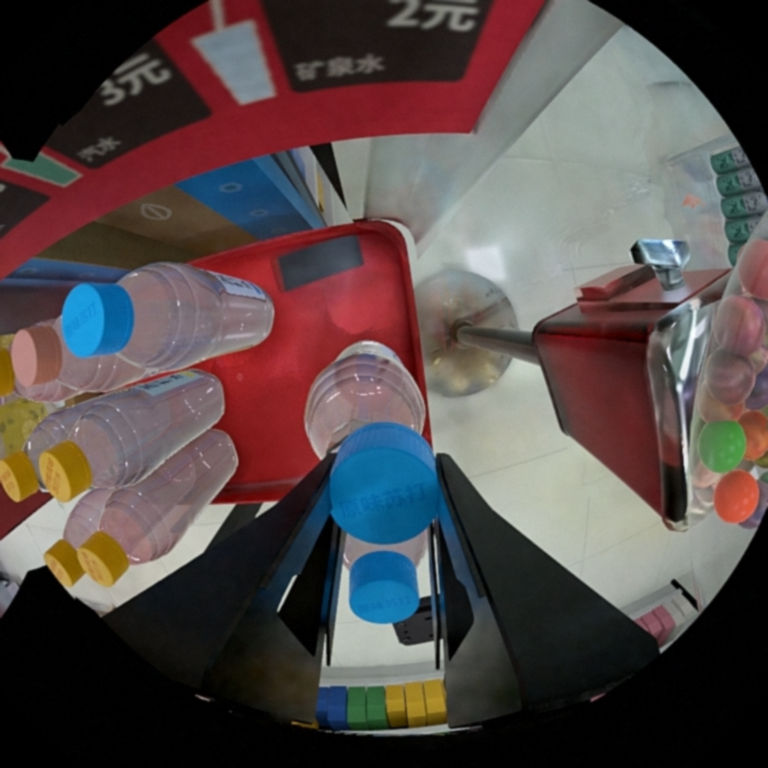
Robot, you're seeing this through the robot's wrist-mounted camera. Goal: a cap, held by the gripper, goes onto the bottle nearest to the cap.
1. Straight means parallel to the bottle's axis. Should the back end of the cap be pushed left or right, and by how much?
Right, 4°
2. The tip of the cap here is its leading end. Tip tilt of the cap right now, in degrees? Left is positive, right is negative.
-4°
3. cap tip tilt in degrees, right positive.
4
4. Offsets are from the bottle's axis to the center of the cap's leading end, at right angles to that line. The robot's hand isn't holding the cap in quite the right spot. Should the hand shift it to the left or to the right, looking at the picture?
It should shift it to the left.
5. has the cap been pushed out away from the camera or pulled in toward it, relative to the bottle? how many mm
pulled in toward the camera, 3.5 mm
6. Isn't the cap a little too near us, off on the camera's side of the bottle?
Yes
